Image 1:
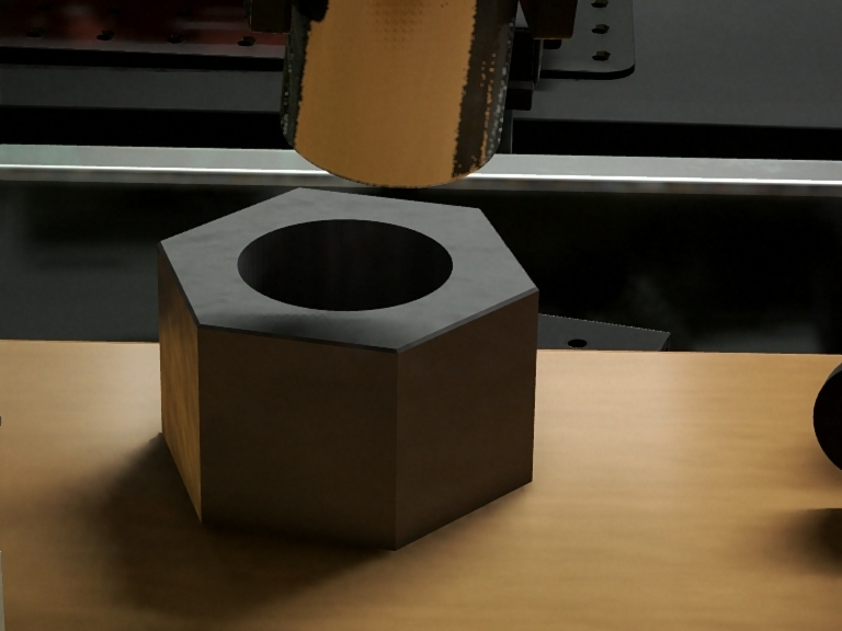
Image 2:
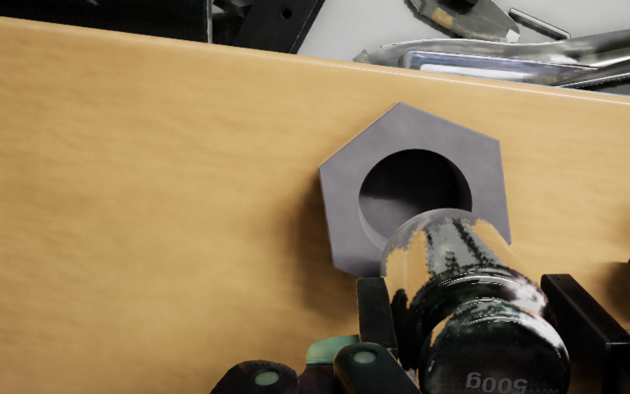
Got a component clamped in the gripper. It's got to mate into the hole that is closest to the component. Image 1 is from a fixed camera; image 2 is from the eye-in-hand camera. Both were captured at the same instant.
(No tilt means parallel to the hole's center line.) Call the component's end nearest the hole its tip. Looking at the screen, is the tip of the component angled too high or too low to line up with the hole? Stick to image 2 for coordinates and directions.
Too high
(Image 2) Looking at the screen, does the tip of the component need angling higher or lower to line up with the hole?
Lower
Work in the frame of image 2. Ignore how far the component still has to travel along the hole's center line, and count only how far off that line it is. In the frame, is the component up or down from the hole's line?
It's down from the line in the frame.
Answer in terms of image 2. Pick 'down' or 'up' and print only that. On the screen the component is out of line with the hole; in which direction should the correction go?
up
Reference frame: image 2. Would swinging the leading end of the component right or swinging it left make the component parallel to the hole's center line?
right
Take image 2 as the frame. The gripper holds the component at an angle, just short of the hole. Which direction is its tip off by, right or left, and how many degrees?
Left, 4 degrees
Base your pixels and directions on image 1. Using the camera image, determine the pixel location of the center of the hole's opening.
(345, 263)
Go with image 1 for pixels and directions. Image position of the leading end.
(389, 131)
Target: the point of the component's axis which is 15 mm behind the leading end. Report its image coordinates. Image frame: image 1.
(397, 55)
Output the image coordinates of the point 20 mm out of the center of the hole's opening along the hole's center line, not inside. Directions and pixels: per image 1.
(345, 160)
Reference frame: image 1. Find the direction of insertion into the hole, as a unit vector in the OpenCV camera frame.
[-0.01, 0.90, 0.44]
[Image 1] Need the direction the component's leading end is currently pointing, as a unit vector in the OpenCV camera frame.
[-0.10, 0.82, 0.57]
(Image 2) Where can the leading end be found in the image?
(443, 267)
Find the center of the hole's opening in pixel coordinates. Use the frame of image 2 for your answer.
(414, 205)
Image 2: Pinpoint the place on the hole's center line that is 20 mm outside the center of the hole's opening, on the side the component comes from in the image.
(419, 215)
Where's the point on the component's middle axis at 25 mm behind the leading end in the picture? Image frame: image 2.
(461, 306)
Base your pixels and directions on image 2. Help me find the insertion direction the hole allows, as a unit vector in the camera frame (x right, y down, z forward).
[0.07, -0.14, 0.99]
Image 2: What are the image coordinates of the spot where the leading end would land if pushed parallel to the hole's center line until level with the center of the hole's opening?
(431, 245)
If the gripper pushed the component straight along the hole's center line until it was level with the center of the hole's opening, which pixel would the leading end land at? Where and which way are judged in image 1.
(387, 295)
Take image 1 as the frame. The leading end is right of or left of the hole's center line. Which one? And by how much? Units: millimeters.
8 mm right
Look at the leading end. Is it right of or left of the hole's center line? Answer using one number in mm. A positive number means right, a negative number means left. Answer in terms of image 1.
8
